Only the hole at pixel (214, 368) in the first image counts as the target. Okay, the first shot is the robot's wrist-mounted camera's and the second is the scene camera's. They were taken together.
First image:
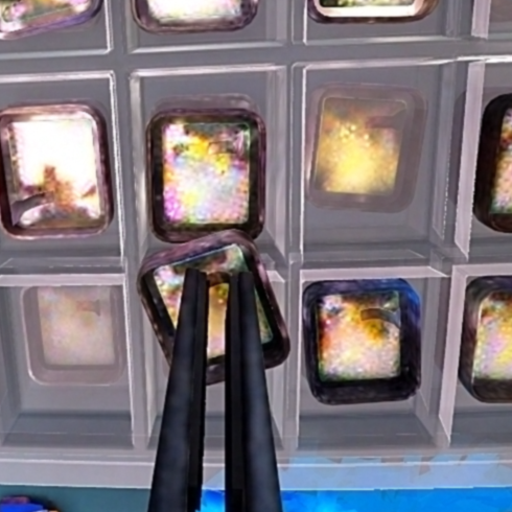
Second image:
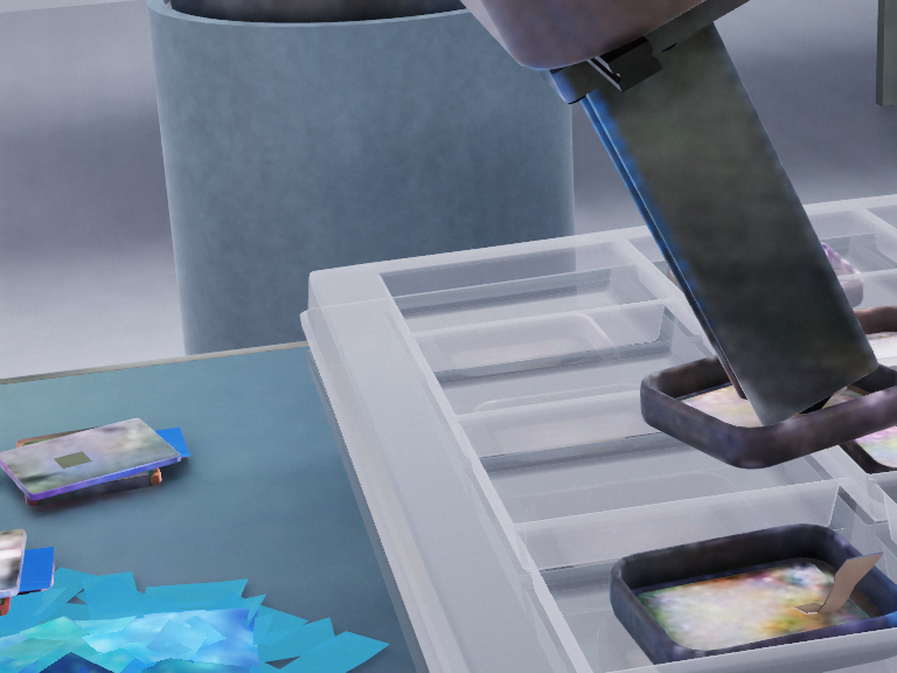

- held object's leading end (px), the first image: [213, 300]
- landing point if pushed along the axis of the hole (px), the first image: [213, 296]
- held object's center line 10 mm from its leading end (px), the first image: [213, 319]
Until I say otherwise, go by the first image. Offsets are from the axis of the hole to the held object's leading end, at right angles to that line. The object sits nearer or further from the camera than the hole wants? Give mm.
Nearer, 27.9 mm.
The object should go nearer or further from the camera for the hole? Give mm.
Further, 27.9 mm.
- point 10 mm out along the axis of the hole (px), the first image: [214, 391]
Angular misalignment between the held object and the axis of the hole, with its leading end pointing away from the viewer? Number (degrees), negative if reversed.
0
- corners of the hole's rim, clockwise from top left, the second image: [460, 423], [755, 385], [844, 476], [513, 522]
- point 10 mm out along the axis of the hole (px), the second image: [642, 403]
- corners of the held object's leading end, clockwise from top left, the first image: [134, 257], [247, 221], [291, 342], [182, 372]
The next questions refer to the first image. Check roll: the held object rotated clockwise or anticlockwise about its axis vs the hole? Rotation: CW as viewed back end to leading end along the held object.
anticlockwise
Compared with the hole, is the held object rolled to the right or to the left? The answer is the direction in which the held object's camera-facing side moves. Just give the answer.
left
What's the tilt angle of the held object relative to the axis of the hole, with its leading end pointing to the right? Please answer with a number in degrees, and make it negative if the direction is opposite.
1
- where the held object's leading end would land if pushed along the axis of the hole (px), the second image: [773, 431]
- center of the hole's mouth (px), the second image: [643, 448]
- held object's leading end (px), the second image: [773, 420]
